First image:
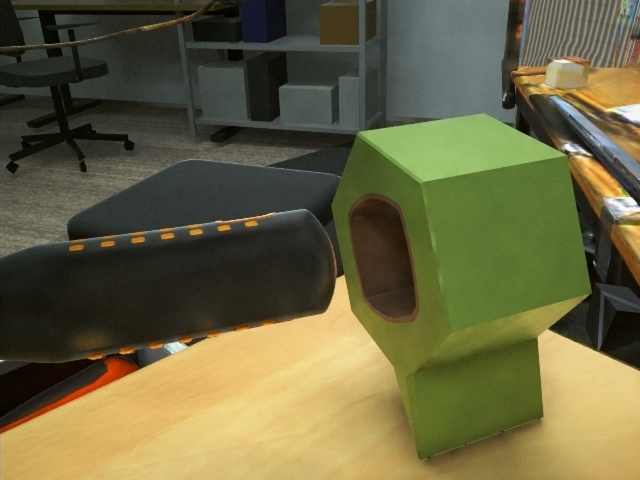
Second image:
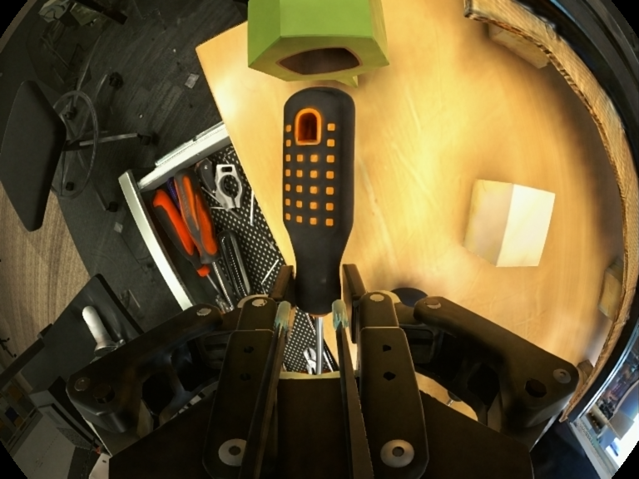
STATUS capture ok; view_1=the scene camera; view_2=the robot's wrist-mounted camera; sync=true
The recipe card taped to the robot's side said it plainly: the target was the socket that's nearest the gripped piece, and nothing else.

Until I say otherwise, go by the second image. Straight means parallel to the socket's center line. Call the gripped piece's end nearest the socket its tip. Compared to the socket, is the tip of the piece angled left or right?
Right.
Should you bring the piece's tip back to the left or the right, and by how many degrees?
The left, 3.5°
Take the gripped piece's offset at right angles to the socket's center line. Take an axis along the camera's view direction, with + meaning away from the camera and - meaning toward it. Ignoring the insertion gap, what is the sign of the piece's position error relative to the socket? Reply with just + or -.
-
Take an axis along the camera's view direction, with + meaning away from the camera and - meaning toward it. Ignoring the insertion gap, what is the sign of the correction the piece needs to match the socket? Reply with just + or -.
+
